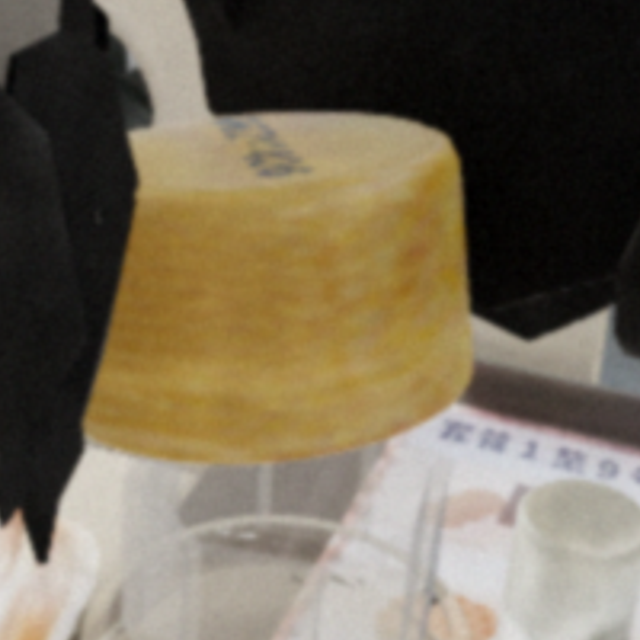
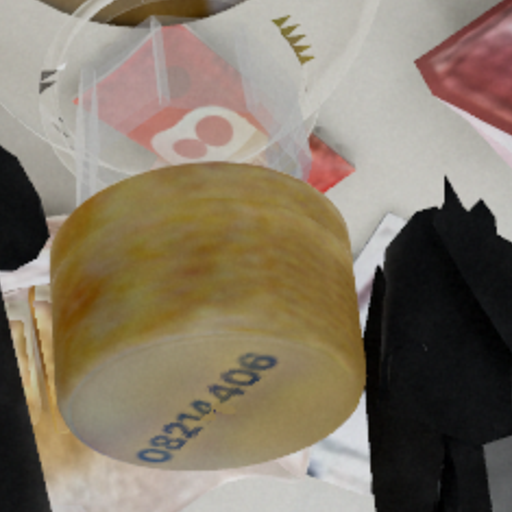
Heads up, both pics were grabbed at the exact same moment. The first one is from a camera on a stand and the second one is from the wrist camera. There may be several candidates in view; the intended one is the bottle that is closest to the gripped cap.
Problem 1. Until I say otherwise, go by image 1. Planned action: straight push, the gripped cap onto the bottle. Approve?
No. Tilt the gripped cap's back end 9 degrees right and 10 degrees towards the camera, pivoting on its leading end. Move the gripped cap 2.1 mm right and 2.3 mm towards the camera. Then push it straight on.

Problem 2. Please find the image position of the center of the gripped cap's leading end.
(269, 382)

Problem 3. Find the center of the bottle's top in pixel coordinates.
(292, 470)

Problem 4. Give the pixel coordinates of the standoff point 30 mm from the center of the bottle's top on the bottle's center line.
(326, 75)

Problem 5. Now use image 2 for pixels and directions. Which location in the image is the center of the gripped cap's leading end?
(199, 255)

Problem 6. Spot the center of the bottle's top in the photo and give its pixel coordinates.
(194, 191)

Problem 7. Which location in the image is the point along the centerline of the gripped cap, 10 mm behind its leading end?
(206, 342)

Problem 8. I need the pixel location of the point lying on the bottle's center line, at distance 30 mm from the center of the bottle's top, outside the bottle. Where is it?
(220, 418)

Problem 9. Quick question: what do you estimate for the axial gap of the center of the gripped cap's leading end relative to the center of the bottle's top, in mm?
5.9

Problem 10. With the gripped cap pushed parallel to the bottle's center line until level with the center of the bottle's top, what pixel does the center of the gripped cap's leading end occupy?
(194, 215)

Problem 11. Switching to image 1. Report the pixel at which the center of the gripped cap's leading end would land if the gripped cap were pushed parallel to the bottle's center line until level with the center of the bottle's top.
(264, 451)
